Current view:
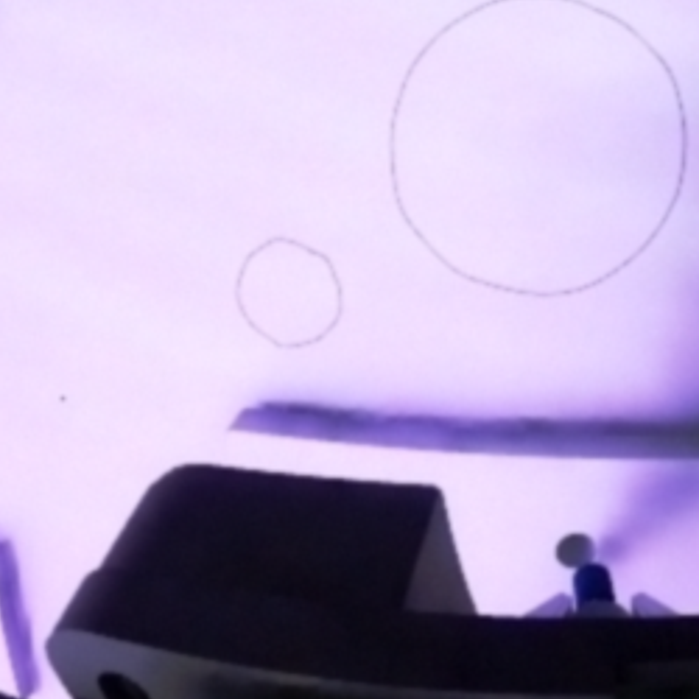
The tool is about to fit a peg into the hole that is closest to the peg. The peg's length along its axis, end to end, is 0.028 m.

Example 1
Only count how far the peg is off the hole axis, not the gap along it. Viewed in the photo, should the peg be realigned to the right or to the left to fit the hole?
Left

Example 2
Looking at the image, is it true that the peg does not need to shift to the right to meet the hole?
Yes

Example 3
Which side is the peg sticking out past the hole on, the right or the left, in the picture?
right

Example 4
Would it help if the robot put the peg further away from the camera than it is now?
No

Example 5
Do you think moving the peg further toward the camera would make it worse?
No

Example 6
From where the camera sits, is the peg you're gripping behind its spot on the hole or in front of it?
Behind

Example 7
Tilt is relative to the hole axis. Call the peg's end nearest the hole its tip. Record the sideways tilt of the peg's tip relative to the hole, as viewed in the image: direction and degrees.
Right, 3.9°

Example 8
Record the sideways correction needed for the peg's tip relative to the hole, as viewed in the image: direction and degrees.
Left, 3.9°
